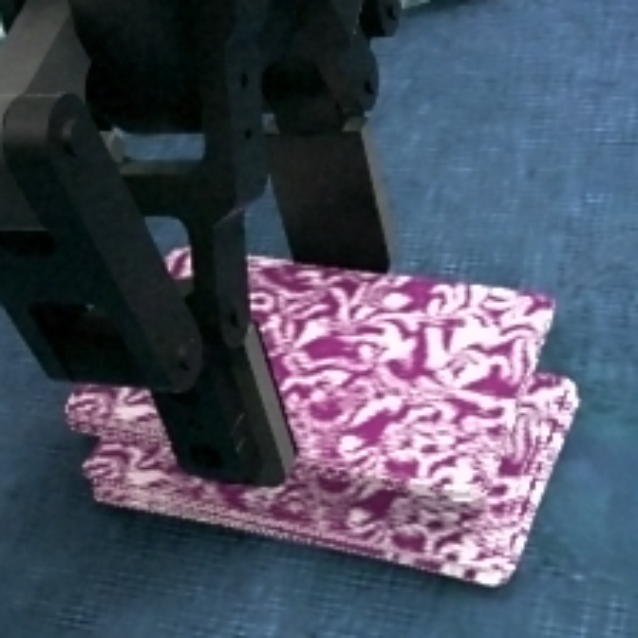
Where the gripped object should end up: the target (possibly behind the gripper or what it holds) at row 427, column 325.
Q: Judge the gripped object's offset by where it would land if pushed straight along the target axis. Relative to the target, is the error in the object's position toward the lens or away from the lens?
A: Away from the lens

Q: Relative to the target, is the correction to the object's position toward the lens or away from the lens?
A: Toward the lens

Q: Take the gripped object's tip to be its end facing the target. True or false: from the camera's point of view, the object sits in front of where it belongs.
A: False

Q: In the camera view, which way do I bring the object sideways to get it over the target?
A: To the right

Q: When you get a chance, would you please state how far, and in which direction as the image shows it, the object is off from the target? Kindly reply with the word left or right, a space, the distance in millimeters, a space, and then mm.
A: left 2 mm

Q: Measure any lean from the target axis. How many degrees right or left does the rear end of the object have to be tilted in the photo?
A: 2° right.

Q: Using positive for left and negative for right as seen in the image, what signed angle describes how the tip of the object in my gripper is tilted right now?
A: -2°
